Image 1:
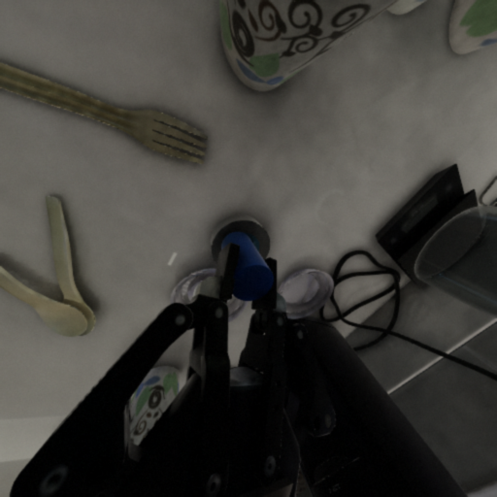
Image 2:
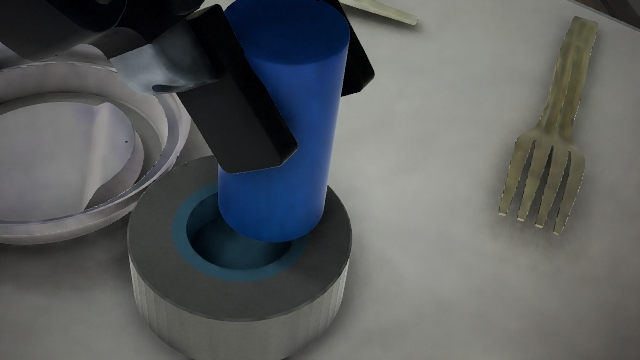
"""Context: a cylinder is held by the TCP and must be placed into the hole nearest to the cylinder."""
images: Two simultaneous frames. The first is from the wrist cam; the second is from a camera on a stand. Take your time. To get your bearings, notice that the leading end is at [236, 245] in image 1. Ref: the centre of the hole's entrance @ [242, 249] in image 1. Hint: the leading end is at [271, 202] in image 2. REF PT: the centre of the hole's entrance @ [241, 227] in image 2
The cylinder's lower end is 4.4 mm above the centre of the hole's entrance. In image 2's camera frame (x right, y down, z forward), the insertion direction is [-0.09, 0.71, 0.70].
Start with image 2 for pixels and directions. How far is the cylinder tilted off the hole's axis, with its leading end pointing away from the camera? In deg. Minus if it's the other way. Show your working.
Leading end at [271, 202]
50 mm back along its center line: [284, 58]
If it were straight, that would be at [280, 57]
The difference has a component of 1.5 px closer to the camera
At about 2.51 px/mm, that's 1.5 / 2.51 = 0.6 mm
Its rear end leans asin(0.6 / 50) = 1° that way, so its leading end points farther from the camera
Final answer: 1

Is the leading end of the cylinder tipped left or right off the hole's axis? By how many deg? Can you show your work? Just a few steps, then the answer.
Leading end at [271, 202]
50 mm back along its center line: [284, 58]
If it were straight, that would be at [280, 57]
The difference has a component of 4.1 px right
At about 4.25 px/mm, that's 4.1 / 4.25 = 1.0 mm
Its rear end leans asin(1.0 / 50) = 1° that way, so its leading end points left
Final answer: 1° left

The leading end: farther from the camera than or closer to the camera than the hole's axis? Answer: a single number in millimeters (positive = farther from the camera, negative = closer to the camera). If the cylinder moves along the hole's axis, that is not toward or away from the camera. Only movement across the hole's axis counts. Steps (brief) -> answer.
Image 2: leading end at [271, 202], hole at [241, 227]
Image 1: leading end at [236, 245], hole at [242, 249]
Let g be the gap along the axis, d the offset away from image 2's camera, and s the offset to the right in image 2
s ≈ 8.0 mm
In image 2 it looks 7.0 mm out along the axis: 0.66 g + 0.75 d - 0.02 s = 7.0
In image 1 it looks -3.6 mm across the axis (right is positive): -0.97 d + 0.24 s = -3.6
Solving: g = 4.4 mm, d = 5.7 mm
Final answer: 5.7
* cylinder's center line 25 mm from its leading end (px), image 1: [241, 258]
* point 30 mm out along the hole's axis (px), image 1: [249, 265]
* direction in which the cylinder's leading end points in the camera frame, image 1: [-0.25, -0.43, 0.87]
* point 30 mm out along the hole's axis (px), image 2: [243, 148]
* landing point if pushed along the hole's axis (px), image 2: [270, 213]
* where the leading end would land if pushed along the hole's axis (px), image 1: [235, 243]

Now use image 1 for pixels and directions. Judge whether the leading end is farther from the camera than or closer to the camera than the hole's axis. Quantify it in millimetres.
9.0 mm closer

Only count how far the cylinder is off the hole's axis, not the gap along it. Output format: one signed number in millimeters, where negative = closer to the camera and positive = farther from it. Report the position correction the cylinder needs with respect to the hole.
9.0

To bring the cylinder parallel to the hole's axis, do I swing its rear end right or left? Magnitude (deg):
1° left
